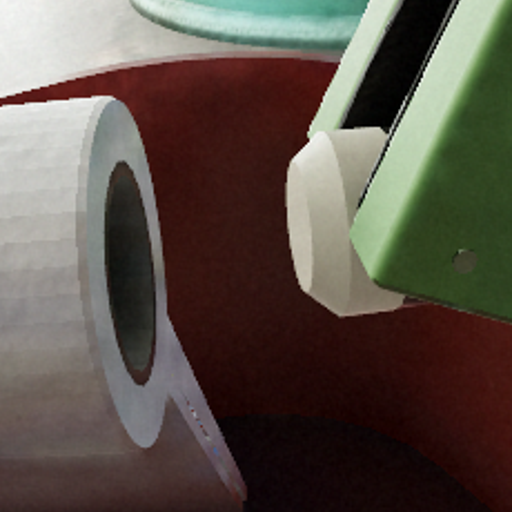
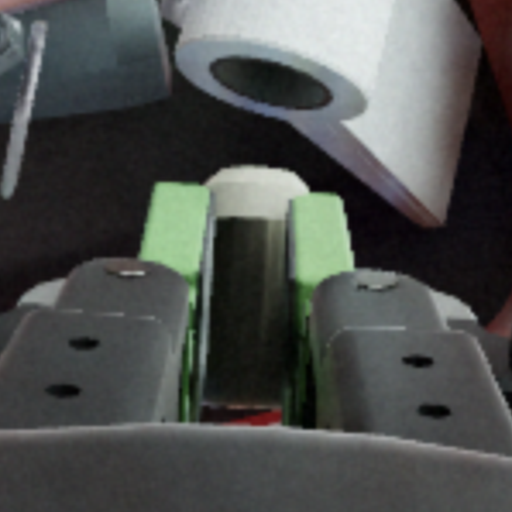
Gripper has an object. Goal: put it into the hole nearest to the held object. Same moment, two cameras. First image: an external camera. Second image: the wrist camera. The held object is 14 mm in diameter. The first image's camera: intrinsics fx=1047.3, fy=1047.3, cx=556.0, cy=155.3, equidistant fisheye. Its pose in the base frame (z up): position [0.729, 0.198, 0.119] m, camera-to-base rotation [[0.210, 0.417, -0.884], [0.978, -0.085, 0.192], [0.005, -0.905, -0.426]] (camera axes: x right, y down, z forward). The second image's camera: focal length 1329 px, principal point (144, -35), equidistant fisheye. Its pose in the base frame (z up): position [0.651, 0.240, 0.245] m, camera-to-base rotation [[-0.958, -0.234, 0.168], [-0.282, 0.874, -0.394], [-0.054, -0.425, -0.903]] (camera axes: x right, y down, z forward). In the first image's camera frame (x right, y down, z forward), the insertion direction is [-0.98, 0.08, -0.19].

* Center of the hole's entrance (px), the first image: (132, 273)
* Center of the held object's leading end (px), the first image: (298, 226)
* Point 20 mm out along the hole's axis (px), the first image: (393, 250)
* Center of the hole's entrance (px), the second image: (270, 84)
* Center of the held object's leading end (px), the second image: (257, 174)
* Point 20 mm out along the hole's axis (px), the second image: (231, 225)
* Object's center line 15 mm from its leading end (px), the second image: (250, 291)
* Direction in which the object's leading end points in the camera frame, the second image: [0.07, -0.94, 0.33]
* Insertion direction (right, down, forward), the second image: [0.28, -0.87, 0.39]
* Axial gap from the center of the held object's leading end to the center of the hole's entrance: 13.1 mm
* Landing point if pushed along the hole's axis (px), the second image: (282, 82)
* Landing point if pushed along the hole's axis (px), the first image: (130, 241)
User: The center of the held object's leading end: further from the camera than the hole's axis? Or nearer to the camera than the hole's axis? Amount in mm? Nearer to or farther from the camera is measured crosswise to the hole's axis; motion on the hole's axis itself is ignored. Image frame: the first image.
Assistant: 0.5 mm further
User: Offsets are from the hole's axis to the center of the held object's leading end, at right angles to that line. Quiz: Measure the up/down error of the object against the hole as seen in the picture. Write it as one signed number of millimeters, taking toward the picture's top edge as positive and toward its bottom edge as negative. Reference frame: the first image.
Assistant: +2.4 mm
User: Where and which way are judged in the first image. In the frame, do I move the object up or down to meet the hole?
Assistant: down
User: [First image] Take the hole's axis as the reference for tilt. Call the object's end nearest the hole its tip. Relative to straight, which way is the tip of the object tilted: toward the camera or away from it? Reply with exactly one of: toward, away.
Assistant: toward
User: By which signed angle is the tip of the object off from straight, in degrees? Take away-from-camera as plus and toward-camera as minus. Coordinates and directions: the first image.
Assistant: -13°
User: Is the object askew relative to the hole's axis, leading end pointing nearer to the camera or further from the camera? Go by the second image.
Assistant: Nearer
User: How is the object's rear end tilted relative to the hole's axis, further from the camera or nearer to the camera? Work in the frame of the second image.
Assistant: Further
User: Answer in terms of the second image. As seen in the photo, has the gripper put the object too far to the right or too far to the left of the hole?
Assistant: It has put it too far to the right.
